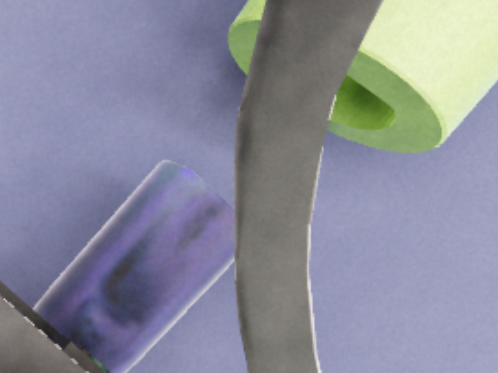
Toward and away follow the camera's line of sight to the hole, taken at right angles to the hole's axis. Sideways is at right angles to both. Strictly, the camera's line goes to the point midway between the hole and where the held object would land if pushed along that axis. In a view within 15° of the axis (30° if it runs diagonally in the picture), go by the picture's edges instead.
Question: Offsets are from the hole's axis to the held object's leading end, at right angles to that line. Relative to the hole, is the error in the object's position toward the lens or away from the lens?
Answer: Away from the lens
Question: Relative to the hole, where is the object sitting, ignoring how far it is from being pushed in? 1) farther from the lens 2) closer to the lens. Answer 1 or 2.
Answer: 1
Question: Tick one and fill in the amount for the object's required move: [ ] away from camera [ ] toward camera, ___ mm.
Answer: Toward camera, 5 mm
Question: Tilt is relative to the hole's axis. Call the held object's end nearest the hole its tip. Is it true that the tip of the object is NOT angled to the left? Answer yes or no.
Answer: yes
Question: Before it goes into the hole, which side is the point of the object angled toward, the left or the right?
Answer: It's angled toward the right.
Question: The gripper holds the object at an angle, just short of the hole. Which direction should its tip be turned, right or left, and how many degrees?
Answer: Left, 6.0 degrees
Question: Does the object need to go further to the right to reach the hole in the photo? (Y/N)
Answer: Y
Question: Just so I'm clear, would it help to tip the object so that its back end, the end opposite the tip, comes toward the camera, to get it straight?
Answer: No
